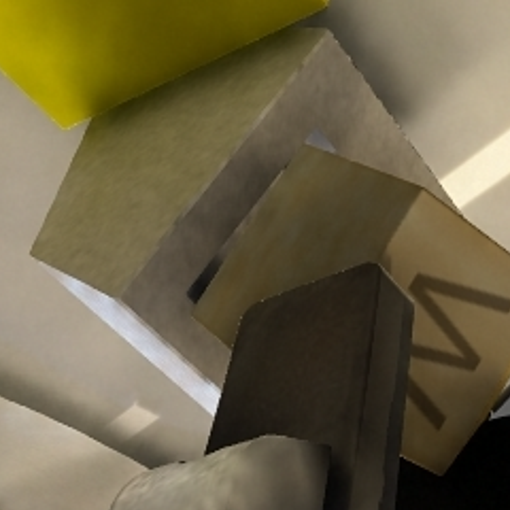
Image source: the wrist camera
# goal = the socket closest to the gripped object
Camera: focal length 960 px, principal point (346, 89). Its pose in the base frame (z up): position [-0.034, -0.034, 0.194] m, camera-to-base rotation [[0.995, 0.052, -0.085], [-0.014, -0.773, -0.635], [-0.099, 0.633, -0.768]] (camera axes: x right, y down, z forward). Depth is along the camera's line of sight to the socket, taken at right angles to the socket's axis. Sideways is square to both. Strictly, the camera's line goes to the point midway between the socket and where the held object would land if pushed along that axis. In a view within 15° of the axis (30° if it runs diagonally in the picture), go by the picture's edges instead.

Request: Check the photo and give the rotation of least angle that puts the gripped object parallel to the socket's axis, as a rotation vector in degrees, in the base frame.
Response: [-3, 10, -3]

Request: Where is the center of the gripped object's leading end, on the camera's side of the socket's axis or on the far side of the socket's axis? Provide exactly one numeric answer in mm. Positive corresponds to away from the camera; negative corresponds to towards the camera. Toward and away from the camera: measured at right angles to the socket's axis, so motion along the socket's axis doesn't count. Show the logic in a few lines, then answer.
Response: Leading end at (317, 271), socket at (312, 270)
Gap along the axis ≈ 13.2 mm
Pushed straight in, it lands at (265, 253)
Its miss has a component of 49.8 px towards the camera
Scale that way ≈ 4.59 px/mm
Offset = 49.8 / 4.59 = 10.8 mm
Answer: -10.8

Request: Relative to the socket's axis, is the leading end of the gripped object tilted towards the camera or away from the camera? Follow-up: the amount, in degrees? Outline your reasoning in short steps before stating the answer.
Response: If it were straight, the gripped object would be seen about 43° from end-on
It's seen about 37° from end-on
Its tail end leans 43 - 37 = 6° towards the camera, so its leading end points away from the camera
Answer: 6 deg away

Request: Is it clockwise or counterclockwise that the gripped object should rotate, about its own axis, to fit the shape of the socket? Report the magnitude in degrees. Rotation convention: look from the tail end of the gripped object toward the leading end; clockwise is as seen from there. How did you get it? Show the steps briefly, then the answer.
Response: Across its leading end, its midline runs from (265, 356) to (369, 189)
Matched to the socket, that would run from (251, 346) to (380, 200)
So it's rolled about 12° counterclockwise
Answer: 12 deg clockwise

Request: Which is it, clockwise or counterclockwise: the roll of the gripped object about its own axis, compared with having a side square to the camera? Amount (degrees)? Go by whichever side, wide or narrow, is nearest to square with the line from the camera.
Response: 1 deg counterclockwise

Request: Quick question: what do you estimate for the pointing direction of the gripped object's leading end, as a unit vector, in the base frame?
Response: [-0.60, -0.39, -0.69]

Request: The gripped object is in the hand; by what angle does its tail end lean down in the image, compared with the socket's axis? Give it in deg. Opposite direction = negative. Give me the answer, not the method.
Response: 8

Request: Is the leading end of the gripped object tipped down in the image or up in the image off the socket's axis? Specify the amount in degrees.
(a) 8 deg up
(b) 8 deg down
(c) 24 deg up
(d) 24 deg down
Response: a

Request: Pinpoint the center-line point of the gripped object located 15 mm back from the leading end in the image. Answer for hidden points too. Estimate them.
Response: (372, 306)

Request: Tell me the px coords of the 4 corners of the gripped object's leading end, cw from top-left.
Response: (300, 139), (430, 234), (333, 394), (187, 314)

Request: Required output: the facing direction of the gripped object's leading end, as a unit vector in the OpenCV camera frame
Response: [-0.53, -0.17, 0.83]

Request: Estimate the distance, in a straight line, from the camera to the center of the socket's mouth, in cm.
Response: 16.5 cm

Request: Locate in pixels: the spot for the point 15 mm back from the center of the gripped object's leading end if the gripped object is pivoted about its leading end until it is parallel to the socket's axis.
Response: (386, 295)

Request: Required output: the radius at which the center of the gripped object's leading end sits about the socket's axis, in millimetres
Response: 10.8
